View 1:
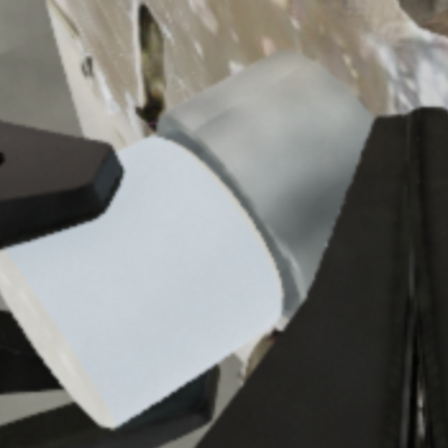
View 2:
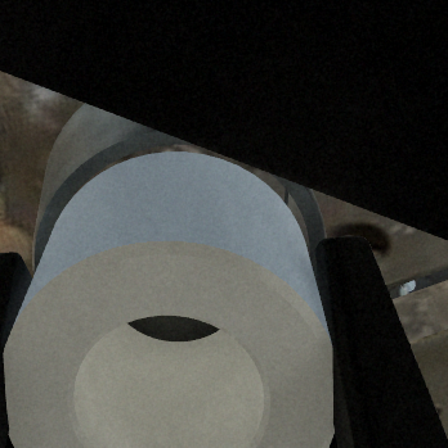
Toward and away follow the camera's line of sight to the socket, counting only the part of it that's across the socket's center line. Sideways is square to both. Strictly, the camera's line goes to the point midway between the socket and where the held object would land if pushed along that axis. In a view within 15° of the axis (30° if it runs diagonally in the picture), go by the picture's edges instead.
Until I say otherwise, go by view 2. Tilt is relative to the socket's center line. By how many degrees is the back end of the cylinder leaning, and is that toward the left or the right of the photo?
4°, toward the left.
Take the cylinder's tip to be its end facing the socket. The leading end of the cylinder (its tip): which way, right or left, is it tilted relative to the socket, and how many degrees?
Right, 4°
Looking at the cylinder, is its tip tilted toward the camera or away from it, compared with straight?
away
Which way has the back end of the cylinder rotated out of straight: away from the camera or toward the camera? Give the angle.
Toward the camera, 7°
